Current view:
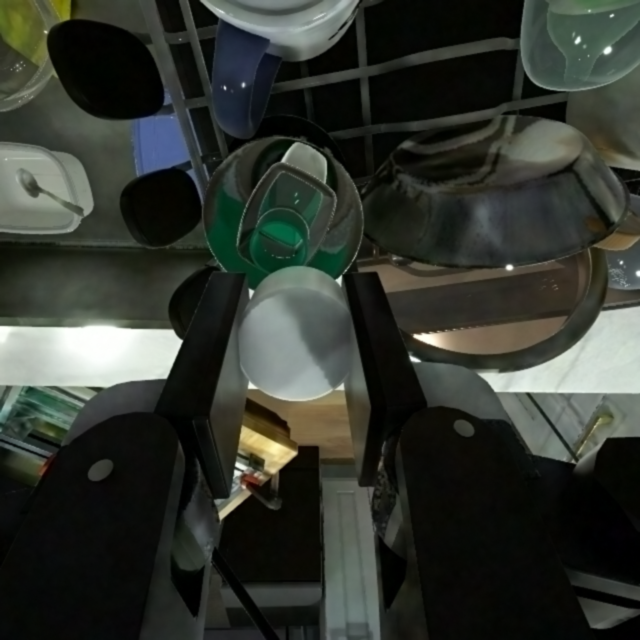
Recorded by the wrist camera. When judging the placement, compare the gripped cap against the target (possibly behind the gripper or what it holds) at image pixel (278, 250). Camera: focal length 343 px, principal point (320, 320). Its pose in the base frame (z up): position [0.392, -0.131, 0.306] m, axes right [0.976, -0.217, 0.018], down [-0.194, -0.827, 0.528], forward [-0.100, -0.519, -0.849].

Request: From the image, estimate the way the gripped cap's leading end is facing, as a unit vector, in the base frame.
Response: [-0.05, -0.19, -0.98]
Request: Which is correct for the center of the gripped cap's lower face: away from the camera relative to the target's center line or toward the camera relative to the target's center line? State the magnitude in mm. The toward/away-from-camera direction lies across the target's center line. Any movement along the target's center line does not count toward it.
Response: toward, 3 mm
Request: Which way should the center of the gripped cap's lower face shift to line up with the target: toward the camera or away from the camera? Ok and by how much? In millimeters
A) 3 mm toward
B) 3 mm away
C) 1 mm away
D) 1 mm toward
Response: B
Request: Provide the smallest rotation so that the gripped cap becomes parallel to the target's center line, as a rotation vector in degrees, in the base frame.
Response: [11, -3, 0]
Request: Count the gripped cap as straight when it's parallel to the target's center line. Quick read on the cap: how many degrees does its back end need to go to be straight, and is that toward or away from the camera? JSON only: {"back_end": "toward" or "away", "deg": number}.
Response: {"back_end": "away", "deg": 11}
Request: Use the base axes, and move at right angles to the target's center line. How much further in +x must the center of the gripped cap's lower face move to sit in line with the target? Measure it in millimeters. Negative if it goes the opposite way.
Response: -9
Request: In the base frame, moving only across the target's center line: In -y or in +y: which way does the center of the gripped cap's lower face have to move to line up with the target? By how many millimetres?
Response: +y, 1 mm
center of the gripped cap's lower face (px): (299, 315)
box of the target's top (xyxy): [249, 221, 307, 276]
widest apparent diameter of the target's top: 59 px
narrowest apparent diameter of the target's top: 54 px
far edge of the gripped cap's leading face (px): (291, 359)
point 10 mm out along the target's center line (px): (275, 261)
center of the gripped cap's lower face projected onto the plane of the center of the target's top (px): (303, 246)
